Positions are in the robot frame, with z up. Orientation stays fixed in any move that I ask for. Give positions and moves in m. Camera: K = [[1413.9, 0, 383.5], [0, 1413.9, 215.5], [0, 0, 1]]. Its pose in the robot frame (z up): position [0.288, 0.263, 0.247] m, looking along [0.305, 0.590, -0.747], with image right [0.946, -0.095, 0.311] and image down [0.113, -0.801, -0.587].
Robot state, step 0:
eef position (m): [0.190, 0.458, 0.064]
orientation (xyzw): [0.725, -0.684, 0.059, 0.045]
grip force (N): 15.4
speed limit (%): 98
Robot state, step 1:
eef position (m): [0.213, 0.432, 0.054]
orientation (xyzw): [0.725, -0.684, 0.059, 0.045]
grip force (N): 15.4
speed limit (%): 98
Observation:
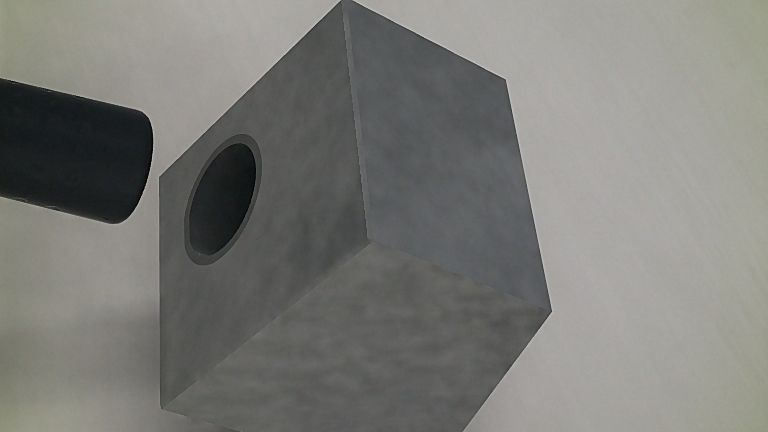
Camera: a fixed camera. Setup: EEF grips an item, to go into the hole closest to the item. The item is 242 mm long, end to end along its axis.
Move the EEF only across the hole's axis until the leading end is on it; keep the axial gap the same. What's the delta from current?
[0.001, -0.003, 0.004]
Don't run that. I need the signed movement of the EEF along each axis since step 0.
[0.023, -0.026, -0.010]
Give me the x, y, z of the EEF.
[0.213, 0.432, 0.054]
